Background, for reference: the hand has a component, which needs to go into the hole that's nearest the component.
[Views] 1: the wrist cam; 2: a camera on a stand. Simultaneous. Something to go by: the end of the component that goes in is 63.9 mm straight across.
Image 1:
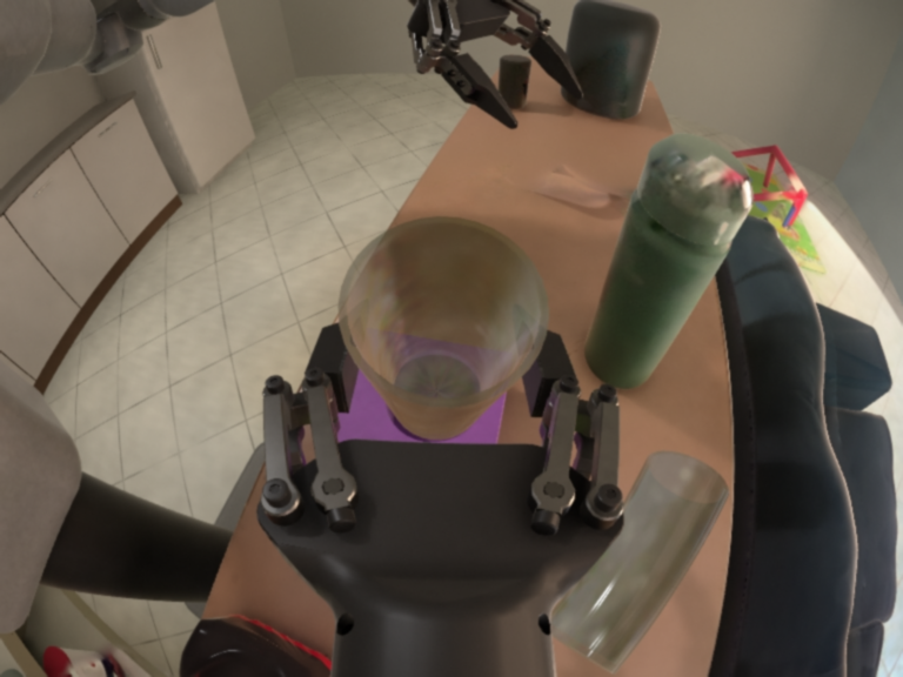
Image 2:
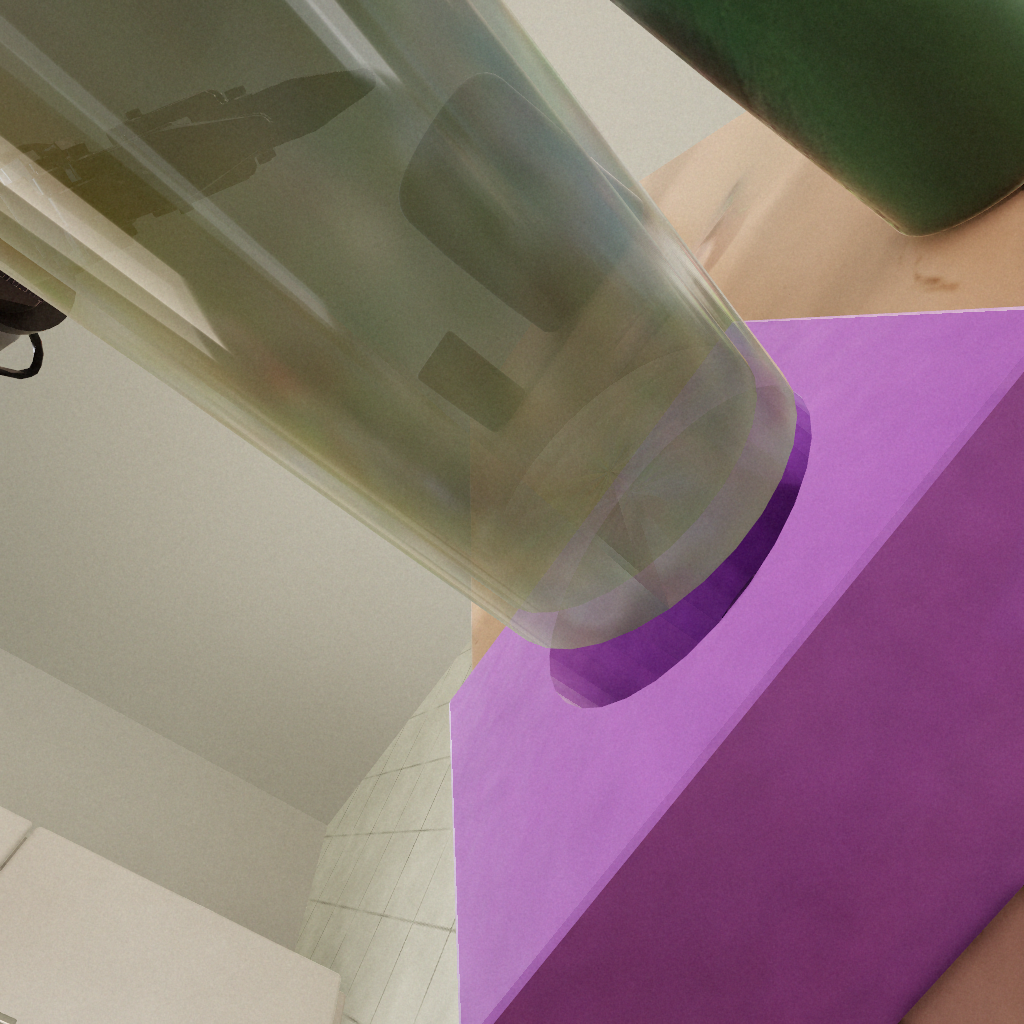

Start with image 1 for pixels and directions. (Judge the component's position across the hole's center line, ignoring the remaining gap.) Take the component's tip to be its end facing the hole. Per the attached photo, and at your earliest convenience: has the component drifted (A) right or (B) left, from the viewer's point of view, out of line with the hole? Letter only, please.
A
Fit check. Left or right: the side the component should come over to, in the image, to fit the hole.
Left
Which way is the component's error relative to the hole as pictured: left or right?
Right
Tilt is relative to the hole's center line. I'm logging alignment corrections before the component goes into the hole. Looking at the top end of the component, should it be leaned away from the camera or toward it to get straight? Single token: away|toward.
away
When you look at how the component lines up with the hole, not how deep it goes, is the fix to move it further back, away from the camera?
Yes
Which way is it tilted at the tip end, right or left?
left
